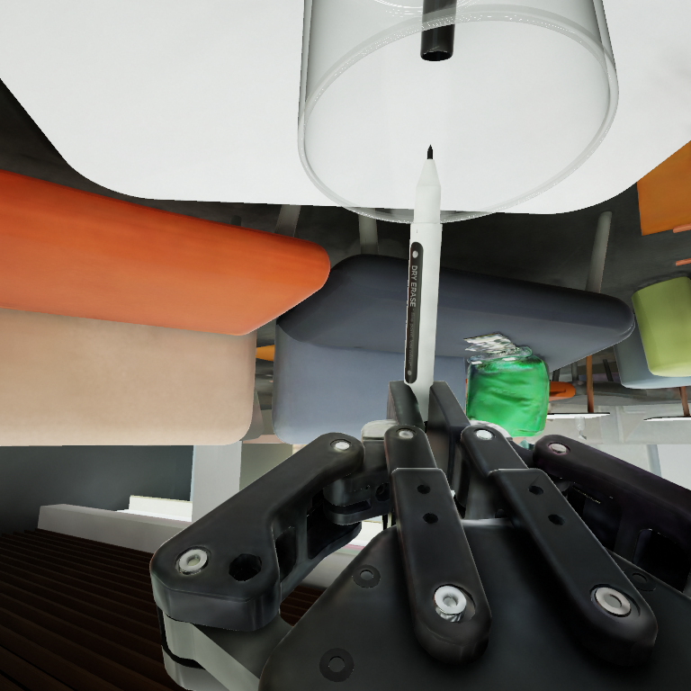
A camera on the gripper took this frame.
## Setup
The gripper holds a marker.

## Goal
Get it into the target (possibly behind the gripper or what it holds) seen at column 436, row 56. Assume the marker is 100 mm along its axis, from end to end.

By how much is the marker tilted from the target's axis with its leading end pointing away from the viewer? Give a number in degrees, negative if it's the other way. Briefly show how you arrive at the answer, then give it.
Leading end at (430, 143)
50 mm back along its center line: (422, 295)
If it were straight, that would be at (422, 293)
The difference has a component of 1.9 px toward the viewer
At about 0.46 px/mm, that's 1.9 / 0.46 = 4.1 mm
Its back end leans asin(4.1 / 50) = 5° that way, so its leading end points away from the viewer
So: 5
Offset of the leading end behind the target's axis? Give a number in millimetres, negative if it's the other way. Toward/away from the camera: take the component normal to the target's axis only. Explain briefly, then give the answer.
Leading end at (430, 143), target at (436, 56)
Gap along the axis ≈ 25.4 mm
Pushed straight in, it lands at (435, 56)
Its miss has a component of 0.3 px away from the viewer
Scale that way ≈ 1.07 px/mm
Offset = 0.3 / 1.07 = 0.3 mm
So: 0.3
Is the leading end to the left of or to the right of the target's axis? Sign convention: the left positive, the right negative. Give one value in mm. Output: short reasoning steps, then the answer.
Leading end at (430, 143), target at (436, 56)
Gap along the axis ≈ 25.4 mm
Pushed straight in, it lands at (435, 56)
Its miss has a component of 0.9 px to the left
Scale that way ≈ 3.23 px/mm
Offset = 0.9 / 3.23 = 0.3 mm
So: 0.3
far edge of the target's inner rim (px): (436, 60)
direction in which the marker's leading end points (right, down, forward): [0.02, -0.98, -0.20]
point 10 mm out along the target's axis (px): (434, 91)
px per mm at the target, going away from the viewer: 1.1
